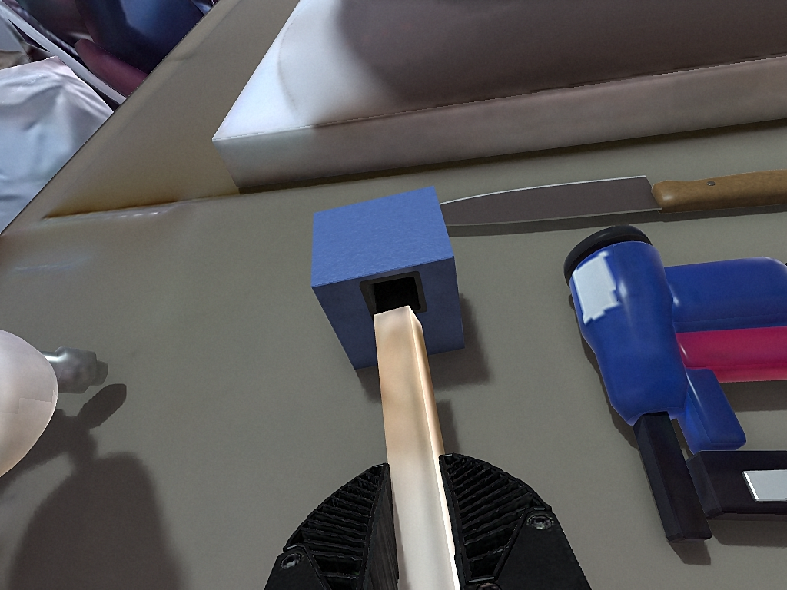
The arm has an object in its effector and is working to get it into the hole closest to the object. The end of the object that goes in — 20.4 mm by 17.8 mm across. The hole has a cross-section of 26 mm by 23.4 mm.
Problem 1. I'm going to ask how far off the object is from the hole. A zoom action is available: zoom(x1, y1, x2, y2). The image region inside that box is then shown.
zoom(270, 270, 520, 520)
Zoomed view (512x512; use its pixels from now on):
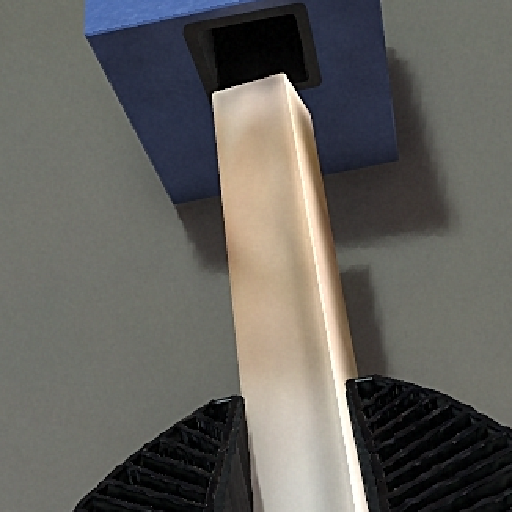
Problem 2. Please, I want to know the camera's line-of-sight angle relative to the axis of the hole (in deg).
49 degrees
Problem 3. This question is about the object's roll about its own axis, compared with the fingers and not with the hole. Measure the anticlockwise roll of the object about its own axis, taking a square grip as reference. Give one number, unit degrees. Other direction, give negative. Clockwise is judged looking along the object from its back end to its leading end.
11
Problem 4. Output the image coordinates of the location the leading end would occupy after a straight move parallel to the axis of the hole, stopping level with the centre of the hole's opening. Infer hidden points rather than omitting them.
(254, 54)
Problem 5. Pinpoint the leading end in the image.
(261, 101)
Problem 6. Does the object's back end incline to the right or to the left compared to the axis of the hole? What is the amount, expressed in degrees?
0 degrees
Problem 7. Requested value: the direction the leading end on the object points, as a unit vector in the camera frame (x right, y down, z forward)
[-0.11, -0.80, 0.59]
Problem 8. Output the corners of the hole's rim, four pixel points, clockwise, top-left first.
(195, 32), (294, 11), (310, 80), (219, 98)
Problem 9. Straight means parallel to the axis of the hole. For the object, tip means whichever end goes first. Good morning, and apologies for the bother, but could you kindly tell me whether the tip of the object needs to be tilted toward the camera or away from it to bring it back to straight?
Away
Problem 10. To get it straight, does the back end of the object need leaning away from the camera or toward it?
Toward the camera
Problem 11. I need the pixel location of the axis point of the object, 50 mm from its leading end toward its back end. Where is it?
(291, 315)
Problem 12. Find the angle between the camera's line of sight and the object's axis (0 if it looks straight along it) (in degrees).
57 degrees
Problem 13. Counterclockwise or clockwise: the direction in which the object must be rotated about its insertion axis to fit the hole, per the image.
clockwise
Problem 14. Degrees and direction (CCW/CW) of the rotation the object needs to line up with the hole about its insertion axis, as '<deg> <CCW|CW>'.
10 CW
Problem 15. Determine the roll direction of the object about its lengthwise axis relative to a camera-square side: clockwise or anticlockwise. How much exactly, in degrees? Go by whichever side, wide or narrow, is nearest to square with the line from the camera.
Anticlockwise, 16 degrees
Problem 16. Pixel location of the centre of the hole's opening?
(255, 57)
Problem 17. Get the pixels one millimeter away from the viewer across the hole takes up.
2.7
